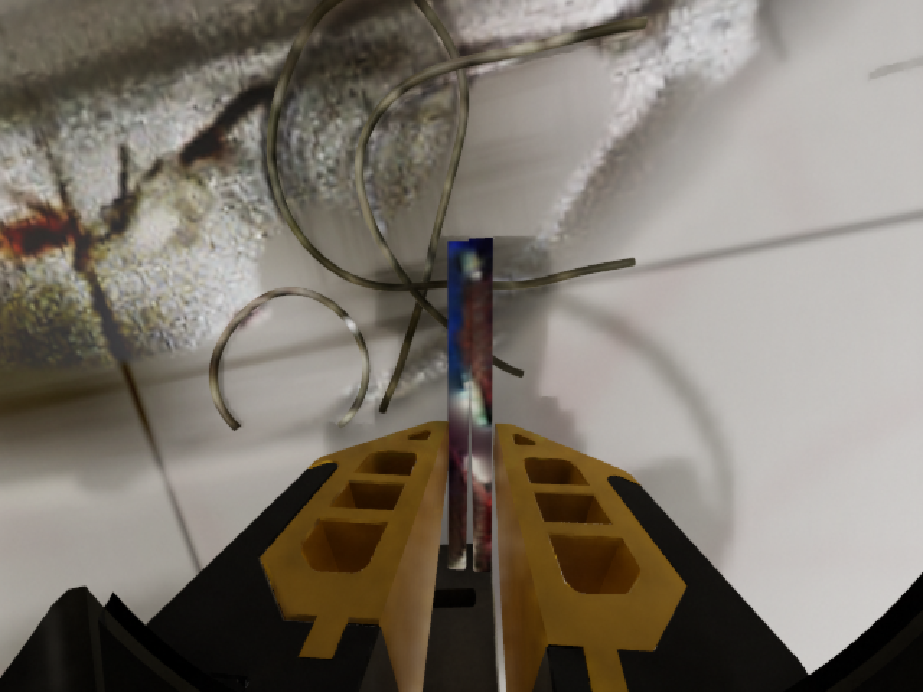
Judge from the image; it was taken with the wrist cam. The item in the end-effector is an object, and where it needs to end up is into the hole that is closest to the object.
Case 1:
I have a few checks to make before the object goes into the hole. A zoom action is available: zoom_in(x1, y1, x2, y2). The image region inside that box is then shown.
zoom_in(360, 390, 610, 640)
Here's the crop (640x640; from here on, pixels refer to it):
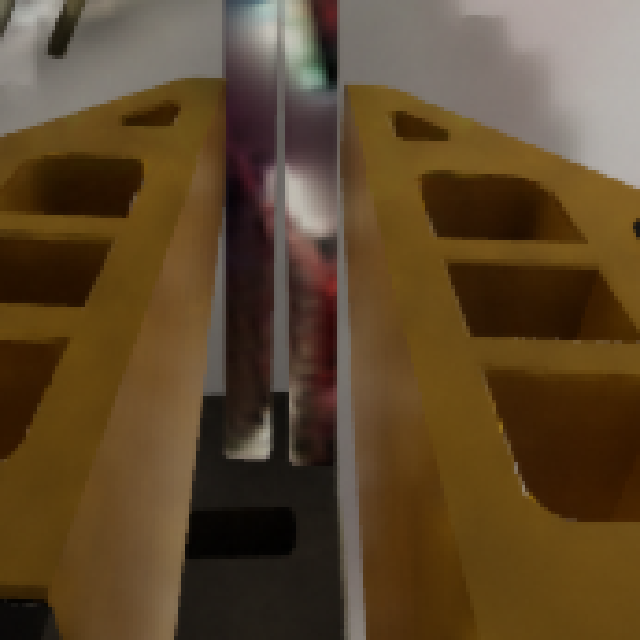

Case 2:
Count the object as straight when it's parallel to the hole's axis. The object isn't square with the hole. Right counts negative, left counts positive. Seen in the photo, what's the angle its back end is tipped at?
-3°

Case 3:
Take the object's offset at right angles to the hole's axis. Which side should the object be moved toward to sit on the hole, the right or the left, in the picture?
left

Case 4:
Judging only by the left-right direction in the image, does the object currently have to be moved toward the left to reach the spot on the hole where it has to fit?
Yes

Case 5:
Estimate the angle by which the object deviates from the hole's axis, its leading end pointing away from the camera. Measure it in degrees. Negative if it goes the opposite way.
8

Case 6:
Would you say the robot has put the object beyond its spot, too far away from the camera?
No

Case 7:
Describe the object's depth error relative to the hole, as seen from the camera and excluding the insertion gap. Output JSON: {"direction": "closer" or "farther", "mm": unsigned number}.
{"direction": "closer", "mm": 0.9}

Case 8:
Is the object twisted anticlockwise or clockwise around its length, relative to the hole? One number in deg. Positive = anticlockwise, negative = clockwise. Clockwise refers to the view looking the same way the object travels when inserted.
0

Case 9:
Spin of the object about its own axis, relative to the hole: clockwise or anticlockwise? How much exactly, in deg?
0°

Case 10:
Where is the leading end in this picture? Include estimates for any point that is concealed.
[280, 454]

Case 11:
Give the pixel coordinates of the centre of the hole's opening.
[225, 532]

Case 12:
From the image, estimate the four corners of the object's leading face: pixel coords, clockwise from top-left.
[225, 442], [335, 446], [336, 467], [223, 463]

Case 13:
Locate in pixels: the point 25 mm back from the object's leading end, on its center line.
[280, 298]

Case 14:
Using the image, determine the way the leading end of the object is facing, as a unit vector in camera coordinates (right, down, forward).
[0.01, 0.96, 0.29]

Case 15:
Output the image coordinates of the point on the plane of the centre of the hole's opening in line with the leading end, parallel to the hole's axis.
[286, 529]
